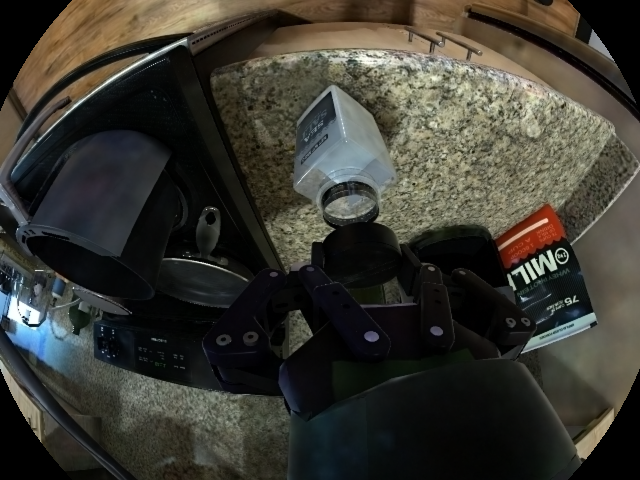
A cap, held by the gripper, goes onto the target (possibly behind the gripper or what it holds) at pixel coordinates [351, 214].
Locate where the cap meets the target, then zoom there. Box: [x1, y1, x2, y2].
[280, 180, 460, 360]
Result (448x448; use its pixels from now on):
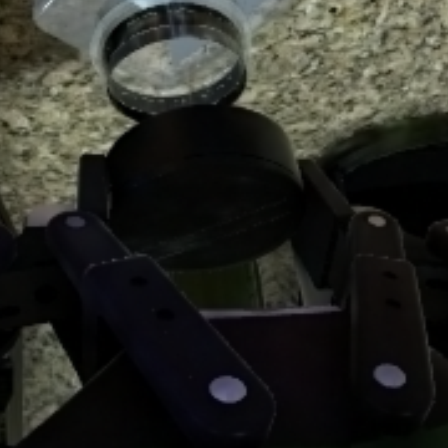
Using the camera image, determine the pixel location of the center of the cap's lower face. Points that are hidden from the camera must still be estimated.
(198, 169)
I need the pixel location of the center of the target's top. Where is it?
(177, 86)
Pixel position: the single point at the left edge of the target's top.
(103, 97)
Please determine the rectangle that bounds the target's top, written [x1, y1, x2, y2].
[102, 34, 250, 129]
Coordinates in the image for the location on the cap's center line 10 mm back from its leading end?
(202, 198)
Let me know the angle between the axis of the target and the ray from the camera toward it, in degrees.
52°
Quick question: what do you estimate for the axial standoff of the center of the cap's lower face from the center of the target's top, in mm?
35.2 mm
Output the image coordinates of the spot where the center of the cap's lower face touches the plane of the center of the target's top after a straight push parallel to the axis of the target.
(184, 73)
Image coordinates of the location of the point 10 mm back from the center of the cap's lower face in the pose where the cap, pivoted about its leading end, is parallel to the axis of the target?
(203, 200)
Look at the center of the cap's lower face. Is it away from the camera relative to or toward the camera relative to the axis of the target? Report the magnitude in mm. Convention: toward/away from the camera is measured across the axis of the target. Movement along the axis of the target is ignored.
Toward, 6.1 mm
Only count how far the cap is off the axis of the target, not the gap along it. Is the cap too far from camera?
No
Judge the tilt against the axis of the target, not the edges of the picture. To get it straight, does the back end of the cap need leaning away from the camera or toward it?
Away from the camera
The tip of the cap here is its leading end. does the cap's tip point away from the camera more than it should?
yes
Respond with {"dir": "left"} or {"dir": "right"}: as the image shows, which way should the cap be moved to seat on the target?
{"dir": "left"}
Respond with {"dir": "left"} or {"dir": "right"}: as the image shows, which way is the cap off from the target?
{"dir": "right"}
